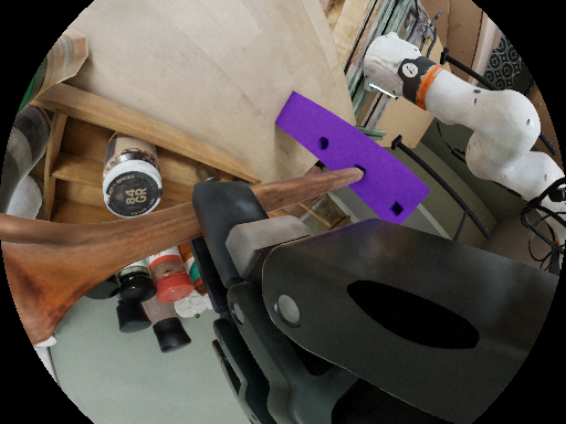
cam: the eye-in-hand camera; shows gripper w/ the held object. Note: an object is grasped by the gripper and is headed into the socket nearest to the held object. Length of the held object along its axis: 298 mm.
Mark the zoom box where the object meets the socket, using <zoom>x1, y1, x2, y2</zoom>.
<zoom>300, 100, 420, 220</zoom>
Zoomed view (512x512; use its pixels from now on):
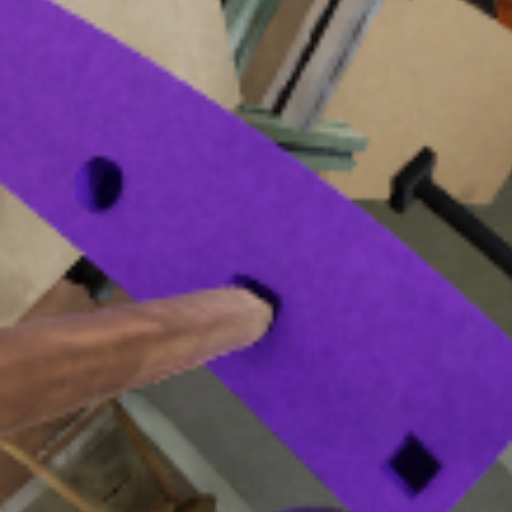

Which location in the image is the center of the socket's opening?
(246, 308)

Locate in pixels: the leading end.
(245, 315)

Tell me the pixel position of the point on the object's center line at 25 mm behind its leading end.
(212, 322)

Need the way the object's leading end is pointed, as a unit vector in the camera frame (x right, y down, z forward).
[0.64, -0.24, 0.73]

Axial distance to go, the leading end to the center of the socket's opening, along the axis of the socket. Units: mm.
Unclear from this far: about 0 to 17 mm. A closer look would help.

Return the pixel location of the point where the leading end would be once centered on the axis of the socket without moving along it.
(243, 308)

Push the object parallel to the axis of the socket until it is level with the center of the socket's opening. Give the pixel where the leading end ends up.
(248, 315)

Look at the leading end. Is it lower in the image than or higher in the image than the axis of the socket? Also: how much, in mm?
1.6 mm lower

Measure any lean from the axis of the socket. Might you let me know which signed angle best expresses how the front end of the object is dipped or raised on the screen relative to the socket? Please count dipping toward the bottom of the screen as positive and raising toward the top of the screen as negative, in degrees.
-8°

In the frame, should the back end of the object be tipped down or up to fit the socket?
up

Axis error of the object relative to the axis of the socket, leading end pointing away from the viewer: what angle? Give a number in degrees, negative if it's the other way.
4
